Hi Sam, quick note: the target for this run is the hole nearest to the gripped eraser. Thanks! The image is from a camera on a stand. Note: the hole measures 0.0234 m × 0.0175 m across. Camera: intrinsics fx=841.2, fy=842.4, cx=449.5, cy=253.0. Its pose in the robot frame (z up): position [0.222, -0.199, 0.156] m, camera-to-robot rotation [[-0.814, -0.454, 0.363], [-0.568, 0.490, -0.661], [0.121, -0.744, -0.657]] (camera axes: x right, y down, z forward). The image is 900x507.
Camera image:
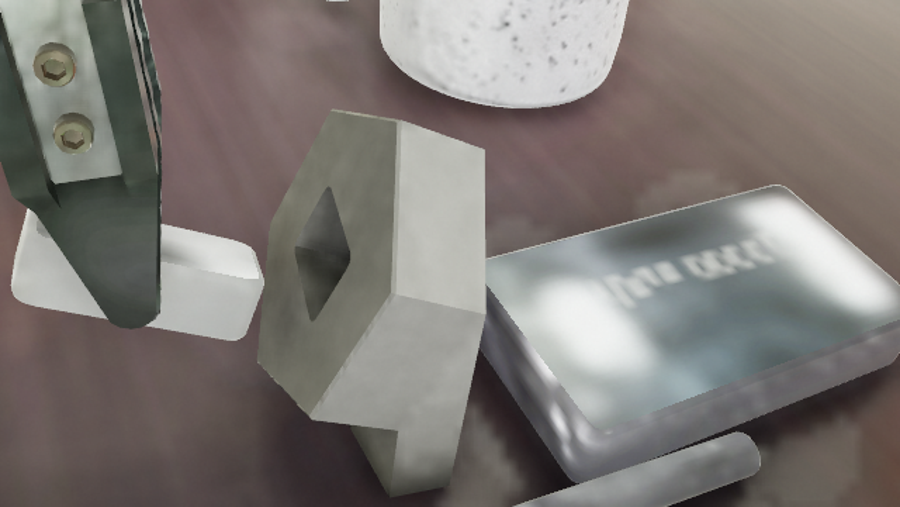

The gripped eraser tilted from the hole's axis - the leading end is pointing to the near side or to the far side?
near side
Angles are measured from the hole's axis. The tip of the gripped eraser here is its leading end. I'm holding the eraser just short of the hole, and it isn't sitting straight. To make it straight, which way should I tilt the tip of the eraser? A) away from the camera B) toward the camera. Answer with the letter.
A
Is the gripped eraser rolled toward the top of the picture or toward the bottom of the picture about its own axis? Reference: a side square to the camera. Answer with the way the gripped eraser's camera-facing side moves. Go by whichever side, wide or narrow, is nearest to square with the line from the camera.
down
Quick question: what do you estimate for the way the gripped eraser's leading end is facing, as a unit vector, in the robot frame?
[-0.63, -0.69, -0.36]
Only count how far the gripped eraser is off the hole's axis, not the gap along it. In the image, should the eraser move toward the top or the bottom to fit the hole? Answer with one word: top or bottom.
top
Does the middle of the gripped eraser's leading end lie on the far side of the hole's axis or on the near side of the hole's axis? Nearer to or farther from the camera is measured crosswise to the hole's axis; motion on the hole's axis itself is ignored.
far side
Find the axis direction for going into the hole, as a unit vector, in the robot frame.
[-0.57, -0.71, -0.41]
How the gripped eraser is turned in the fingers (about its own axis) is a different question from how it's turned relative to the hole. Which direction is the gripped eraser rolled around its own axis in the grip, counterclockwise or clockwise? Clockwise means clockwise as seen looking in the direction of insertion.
counterclockwise
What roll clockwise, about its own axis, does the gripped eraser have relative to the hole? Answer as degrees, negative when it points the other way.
-14
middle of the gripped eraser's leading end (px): [251, 292]
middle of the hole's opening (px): [320, 252]
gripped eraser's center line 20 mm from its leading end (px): [147, 271]
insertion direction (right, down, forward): [0.82, 0.22, 0.53]
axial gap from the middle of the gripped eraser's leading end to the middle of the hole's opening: 8.2 mm
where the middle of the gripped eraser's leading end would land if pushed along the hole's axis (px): [289, 300]
